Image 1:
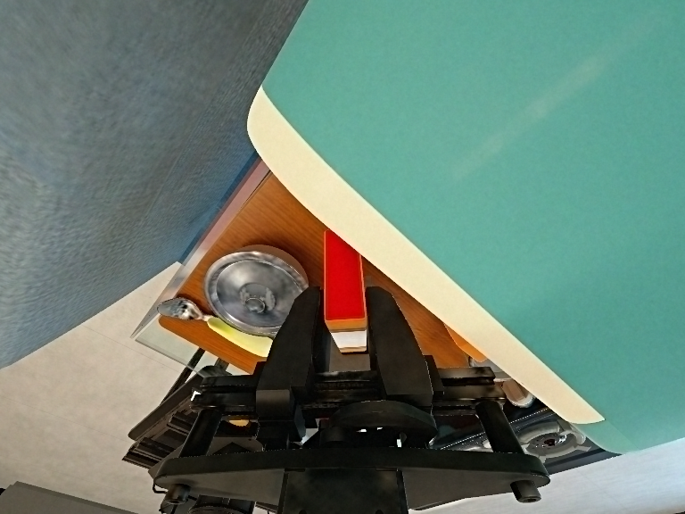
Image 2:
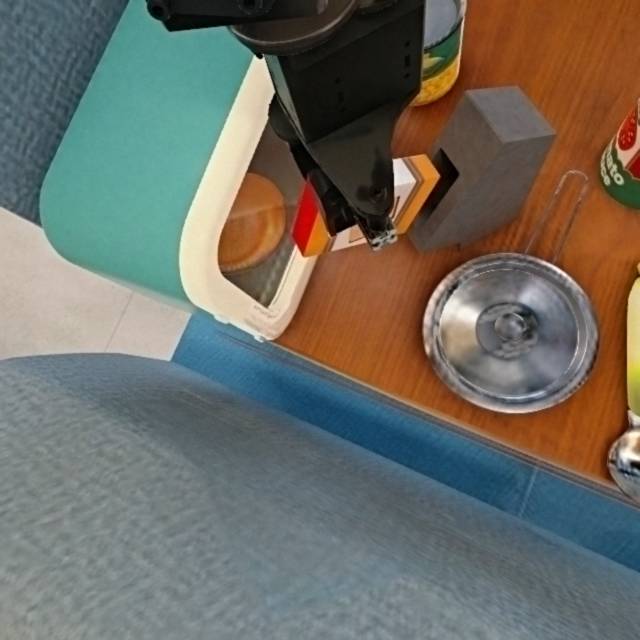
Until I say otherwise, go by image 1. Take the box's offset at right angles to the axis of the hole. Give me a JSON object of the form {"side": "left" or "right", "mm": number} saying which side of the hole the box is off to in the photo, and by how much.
{"side": "left", "mm": 2}
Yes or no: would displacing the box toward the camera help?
No
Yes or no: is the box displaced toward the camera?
Yes
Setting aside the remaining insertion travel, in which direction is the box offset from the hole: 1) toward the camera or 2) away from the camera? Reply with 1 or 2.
1
